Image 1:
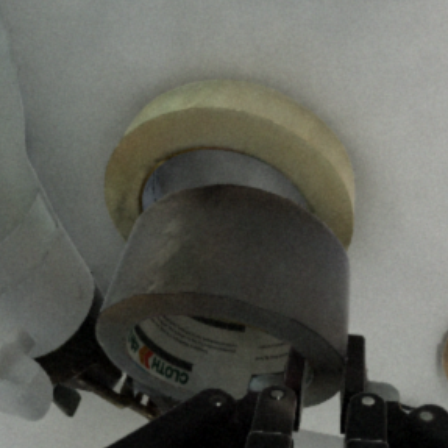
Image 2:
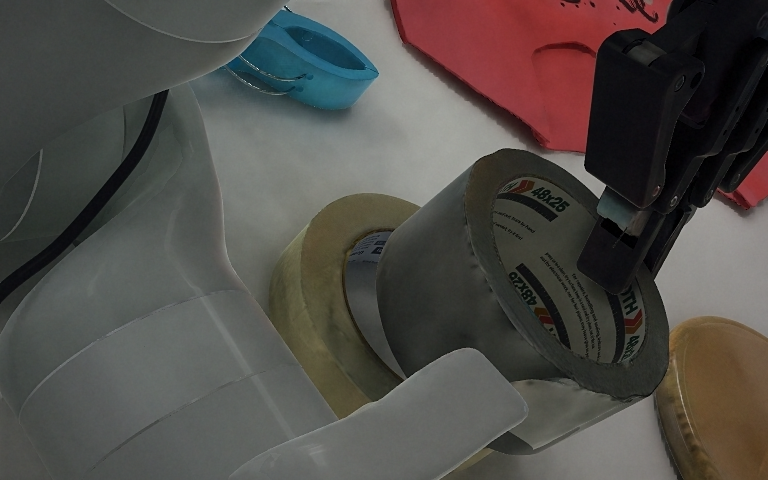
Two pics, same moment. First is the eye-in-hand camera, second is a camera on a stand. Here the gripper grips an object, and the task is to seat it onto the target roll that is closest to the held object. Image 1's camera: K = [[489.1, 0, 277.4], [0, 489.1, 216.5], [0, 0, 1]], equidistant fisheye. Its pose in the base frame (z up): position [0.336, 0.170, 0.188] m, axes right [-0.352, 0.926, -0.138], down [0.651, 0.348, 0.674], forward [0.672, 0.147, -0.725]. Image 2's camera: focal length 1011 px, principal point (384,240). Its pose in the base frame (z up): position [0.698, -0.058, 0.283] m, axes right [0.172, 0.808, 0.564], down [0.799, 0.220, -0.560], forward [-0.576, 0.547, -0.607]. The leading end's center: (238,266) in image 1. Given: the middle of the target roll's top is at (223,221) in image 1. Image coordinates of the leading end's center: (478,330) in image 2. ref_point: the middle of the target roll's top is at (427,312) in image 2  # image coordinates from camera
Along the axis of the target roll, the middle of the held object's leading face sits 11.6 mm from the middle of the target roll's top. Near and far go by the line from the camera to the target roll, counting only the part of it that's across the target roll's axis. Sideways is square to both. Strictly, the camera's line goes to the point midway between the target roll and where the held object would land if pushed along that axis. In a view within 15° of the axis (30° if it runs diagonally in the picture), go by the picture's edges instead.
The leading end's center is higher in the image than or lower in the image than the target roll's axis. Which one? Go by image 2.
lower
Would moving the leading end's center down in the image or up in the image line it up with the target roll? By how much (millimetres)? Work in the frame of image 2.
up, 18.3 mm
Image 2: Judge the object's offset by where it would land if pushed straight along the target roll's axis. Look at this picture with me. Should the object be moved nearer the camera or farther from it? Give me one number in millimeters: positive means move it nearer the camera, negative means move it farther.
+2.3 mm
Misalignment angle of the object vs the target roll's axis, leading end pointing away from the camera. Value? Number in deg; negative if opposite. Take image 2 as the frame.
0
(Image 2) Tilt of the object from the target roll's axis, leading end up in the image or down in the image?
up
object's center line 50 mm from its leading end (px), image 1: (217,364)
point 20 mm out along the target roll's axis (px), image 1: (213,253)
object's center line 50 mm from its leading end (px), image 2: (570,266)
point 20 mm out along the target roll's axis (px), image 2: (458,285)
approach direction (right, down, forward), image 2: [-0.56, 0.56, 0.61]
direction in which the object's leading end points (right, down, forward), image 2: [-0.61, 0.51, 0.61]
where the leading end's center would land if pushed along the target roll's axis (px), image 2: (460,345)
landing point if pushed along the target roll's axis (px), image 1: (242,248)
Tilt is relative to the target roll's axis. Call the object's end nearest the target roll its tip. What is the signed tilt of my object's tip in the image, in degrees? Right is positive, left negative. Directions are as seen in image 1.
-2°
